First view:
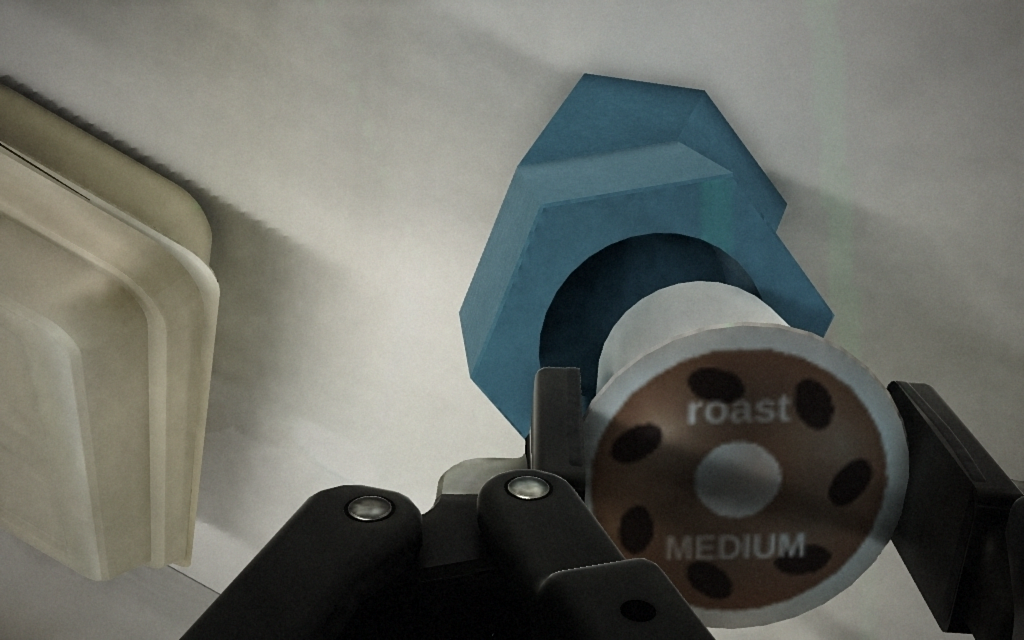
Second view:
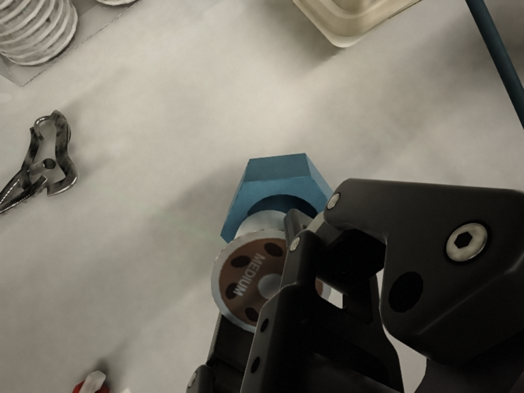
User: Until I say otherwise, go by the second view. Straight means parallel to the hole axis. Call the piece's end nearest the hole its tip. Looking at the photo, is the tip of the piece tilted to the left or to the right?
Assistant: To the left.
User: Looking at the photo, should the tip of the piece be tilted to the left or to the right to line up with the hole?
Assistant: To the right.
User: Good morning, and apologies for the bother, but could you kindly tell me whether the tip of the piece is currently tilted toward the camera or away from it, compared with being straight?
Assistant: Away
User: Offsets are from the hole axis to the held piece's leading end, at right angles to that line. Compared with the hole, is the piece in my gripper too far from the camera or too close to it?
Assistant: It's too far from the camera.
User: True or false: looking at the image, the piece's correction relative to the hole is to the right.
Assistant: True
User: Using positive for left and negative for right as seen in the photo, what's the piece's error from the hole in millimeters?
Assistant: +7 mm
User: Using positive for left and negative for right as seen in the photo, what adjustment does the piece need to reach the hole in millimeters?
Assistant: -7 mm
